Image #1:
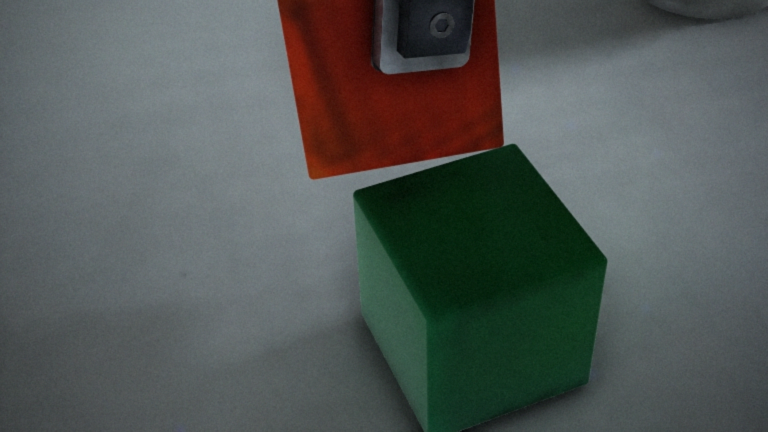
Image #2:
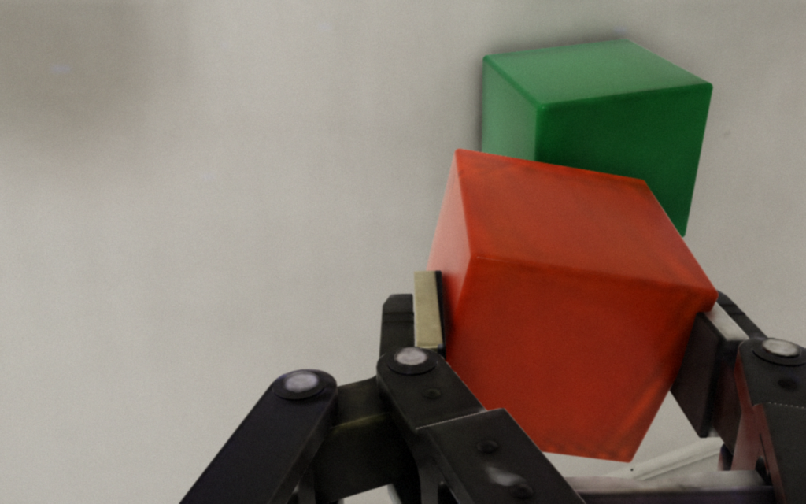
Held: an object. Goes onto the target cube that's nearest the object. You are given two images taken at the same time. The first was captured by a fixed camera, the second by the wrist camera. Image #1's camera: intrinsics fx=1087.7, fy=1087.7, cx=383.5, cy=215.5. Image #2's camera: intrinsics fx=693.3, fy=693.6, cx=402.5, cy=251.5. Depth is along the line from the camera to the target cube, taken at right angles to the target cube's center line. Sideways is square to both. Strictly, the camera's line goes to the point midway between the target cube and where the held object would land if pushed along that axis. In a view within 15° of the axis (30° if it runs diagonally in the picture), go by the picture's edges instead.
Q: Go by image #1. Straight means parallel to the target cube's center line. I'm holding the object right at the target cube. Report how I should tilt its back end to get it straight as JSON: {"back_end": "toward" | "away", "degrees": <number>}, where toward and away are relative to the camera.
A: {"back_end": "toward", "degrees": 10.6}

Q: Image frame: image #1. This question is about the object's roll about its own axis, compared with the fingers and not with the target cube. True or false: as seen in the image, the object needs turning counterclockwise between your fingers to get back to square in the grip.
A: True

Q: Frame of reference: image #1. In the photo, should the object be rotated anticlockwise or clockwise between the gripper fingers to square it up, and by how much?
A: It should be rotated 12.1° anticlockwise between the fingers.

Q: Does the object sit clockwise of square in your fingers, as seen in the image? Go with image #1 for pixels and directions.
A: Yes

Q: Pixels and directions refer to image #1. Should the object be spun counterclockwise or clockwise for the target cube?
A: Counterclockwise

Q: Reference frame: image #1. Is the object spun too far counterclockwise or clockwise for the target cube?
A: Clockwise

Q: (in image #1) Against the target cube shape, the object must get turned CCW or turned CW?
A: CCW

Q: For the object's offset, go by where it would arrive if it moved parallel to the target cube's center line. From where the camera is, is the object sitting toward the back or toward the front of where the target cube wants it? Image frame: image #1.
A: back

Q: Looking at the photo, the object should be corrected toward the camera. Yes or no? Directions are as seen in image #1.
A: Yes

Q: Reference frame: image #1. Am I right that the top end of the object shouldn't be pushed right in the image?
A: No

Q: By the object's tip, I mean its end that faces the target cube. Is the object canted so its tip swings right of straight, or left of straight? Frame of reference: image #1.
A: Right

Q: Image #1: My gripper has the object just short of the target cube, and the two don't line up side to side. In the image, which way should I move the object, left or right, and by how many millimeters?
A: Right, 21.4 mm

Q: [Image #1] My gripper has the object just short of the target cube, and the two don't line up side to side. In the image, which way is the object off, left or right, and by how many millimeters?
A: Left, 21.4 mm

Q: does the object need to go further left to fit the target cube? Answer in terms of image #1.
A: no
